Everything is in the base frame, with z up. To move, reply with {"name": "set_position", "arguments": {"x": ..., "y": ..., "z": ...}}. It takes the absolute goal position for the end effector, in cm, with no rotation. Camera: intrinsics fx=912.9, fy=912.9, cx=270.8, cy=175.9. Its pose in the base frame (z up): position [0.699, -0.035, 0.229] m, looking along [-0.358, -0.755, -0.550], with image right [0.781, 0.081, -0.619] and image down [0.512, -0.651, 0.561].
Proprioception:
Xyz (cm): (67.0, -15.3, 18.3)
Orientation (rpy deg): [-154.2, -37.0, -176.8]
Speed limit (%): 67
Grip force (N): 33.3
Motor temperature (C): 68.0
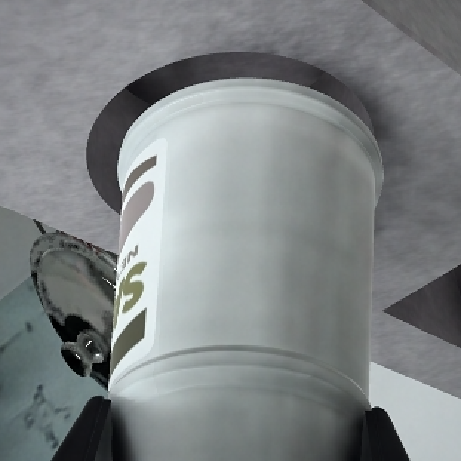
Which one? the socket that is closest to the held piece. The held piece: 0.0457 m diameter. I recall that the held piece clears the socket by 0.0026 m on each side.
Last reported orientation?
[-154.2, -37.0, -176.8]
